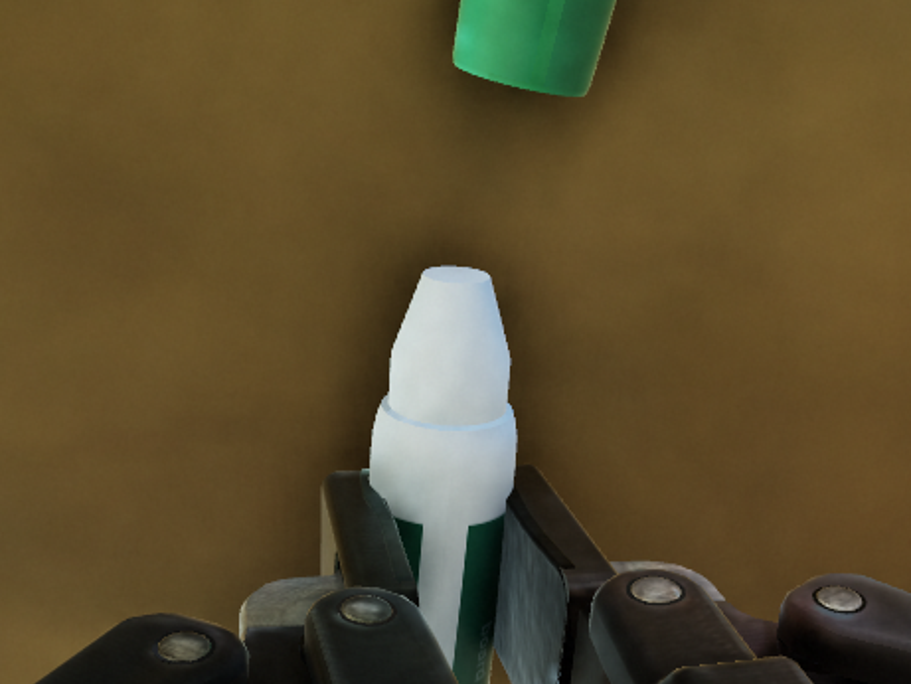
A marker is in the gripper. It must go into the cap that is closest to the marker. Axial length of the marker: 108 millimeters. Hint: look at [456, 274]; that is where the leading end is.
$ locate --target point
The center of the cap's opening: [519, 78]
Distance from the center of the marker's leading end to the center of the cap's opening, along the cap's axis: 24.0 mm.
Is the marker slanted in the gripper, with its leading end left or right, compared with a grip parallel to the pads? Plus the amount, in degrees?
1 degree right
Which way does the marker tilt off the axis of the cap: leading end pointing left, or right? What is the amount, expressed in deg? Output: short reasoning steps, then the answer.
Leading end at [456, 274]
30 mm back along its center line: [438, 507]
If it were straight, that would be at [398, 496]
The difference has a component of 41.0 px right
At about 7.93 px/mm, that's 41.0 / 7.93 = 5.2 mm
Its tail end leans asin(5.2 / 30) = 10° that way, so its leading end points left
=> 10 degrees left
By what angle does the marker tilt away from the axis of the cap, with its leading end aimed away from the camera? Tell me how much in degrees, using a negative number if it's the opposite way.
2
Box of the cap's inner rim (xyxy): [458, 61, 581, 95]
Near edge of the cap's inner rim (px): [518, 86]
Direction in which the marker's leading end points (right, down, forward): [0.01, -0.97, -0.23]
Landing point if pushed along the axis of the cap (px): [502, 77]
